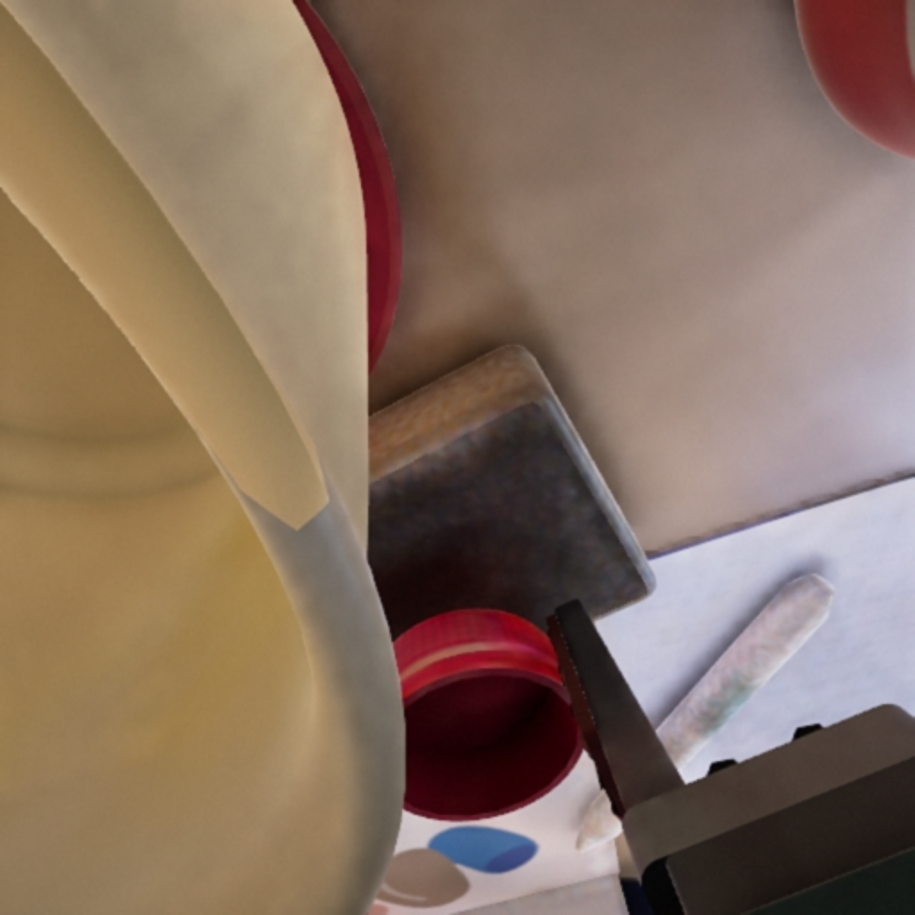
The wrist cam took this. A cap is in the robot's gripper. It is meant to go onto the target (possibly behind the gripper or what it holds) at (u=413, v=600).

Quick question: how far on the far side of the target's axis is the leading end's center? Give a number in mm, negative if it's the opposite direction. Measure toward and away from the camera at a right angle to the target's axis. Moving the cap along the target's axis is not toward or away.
16.3
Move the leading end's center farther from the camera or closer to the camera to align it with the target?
closer
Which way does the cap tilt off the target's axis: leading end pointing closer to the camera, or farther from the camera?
farther
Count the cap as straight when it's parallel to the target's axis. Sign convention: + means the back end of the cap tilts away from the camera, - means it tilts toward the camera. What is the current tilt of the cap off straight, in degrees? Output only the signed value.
-8.9
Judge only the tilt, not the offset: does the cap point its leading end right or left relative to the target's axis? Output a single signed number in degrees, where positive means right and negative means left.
-1.2
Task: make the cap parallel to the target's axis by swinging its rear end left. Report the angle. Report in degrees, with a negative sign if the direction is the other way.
1.2
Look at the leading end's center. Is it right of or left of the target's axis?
right
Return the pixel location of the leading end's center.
(465, 678)
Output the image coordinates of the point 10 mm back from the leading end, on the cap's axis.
(473, 718)
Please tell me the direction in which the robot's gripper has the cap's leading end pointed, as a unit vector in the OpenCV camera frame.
[-0.14, -0.44, 0.89]
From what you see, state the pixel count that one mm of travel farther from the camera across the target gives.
3.4
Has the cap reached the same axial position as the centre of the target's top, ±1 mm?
no
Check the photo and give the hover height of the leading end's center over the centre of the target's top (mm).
8.6
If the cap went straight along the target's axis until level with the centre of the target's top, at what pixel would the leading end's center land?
(460, 645)
